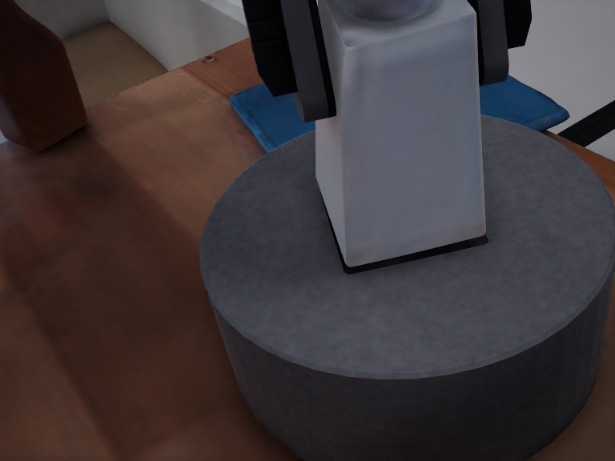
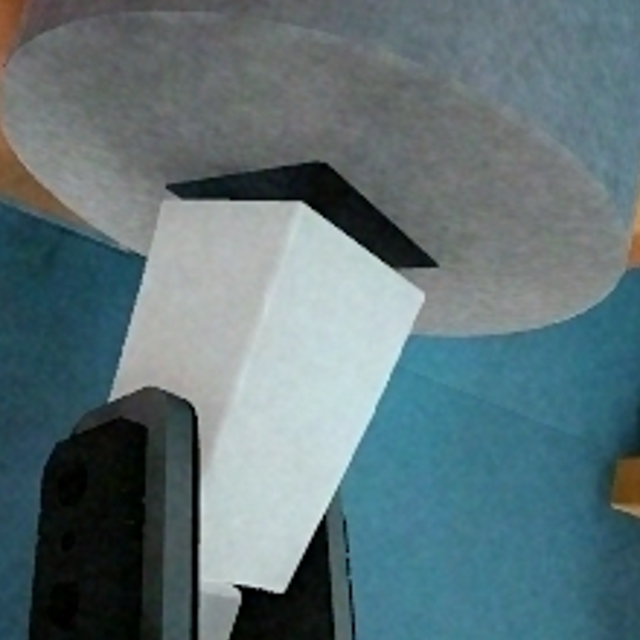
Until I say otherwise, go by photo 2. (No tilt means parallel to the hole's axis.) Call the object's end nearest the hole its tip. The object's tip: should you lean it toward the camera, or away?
away

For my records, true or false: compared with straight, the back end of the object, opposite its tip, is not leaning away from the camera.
False

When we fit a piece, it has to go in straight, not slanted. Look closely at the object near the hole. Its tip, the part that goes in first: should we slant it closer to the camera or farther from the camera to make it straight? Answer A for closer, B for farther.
B

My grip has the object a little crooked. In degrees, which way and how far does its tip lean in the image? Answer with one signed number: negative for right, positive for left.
-4°

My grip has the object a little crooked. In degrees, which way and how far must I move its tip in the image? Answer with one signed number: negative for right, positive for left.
4°

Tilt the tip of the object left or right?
Left
